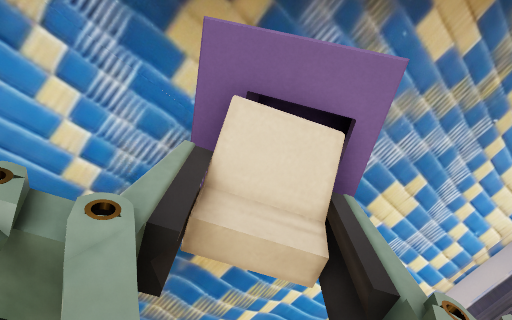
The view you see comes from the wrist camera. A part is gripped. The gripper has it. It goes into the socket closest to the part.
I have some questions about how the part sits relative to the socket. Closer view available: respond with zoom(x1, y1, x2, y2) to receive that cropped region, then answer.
zoom(180, 10, 400, 230)
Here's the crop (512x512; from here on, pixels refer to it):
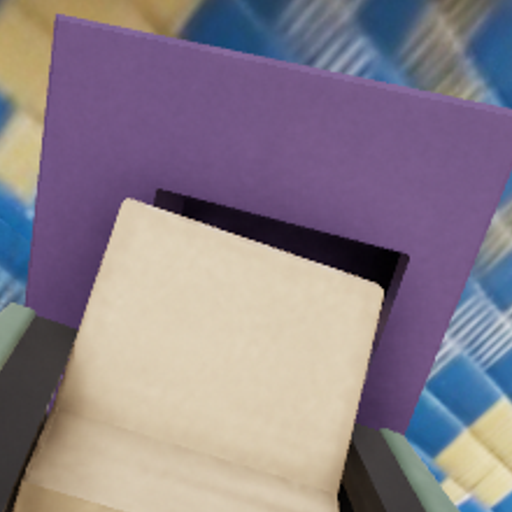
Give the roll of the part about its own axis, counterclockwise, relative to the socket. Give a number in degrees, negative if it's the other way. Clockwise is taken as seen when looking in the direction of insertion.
-7
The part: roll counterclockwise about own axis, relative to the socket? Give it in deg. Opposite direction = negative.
-7
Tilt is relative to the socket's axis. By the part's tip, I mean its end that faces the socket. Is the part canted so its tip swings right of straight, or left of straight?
Left
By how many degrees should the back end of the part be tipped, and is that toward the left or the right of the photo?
16°, toward the left.
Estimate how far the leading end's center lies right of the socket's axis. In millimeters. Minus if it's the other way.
-4
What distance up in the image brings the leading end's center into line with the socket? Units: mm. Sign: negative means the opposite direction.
-1
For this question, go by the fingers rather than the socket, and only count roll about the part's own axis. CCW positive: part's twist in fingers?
+2°
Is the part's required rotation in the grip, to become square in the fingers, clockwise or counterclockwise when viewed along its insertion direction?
Clockwise
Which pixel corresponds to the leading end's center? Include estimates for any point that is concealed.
(209, 360)
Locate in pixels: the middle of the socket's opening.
(246, 338)
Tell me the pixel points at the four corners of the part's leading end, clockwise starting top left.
(125, 196), (380, 284), (279, 496), (56, 427)
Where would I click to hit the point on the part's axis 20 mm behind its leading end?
(211, 407)
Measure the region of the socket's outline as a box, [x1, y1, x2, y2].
[116, 187, 411, 478]
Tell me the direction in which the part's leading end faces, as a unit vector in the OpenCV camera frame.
[0.03, -0.37, 0.93]
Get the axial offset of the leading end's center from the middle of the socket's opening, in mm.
15
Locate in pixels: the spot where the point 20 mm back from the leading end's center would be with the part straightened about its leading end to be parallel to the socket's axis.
(177, 403)
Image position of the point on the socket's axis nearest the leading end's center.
(229, 364)
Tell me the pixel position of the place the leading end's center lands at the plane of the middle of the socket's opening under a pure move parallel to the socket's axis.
(228, 334)
